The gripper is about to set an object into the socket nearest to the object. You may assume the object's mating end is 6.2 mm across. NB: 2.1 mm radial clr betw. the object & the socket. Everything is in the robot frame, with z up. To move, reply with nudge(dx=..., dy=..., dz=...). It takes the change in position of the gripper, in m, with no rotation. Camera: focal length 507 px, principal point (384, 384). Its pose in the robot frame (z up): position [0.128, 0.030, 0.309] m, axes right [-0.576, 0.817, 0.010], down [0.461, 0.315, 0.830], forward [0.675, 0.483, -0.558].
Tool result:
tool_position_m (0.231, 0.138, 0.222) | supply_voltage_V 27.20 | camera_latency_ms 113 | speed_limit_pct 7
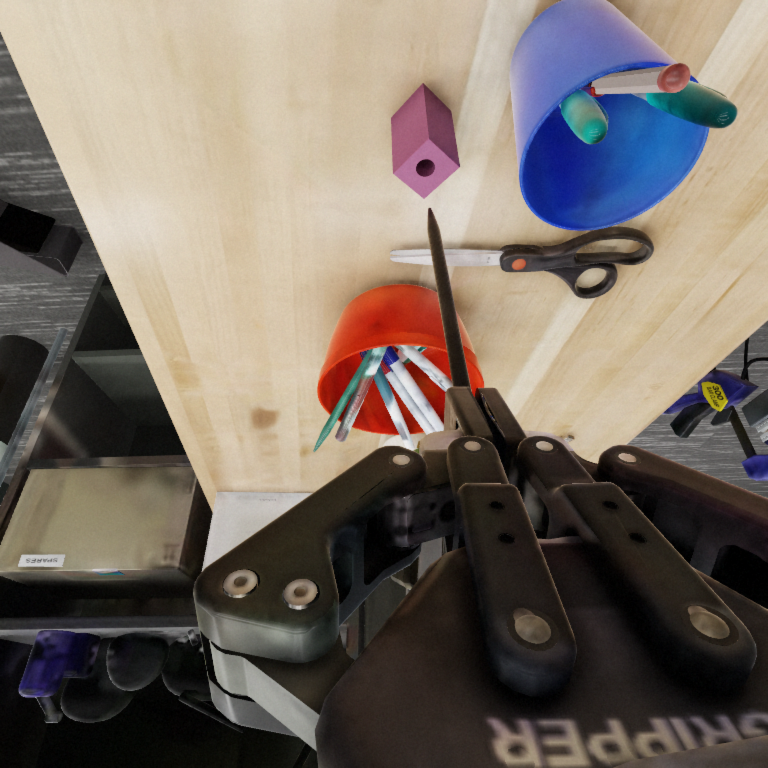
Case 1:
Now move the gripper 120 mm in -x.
nudge(dx=-0.120, dy=0.000, dz=0.000)

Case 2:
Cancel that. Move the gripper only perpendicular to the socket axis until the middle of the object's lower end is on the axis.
nudge(dx=-0.002, dy=-0.002, dz=0.000)
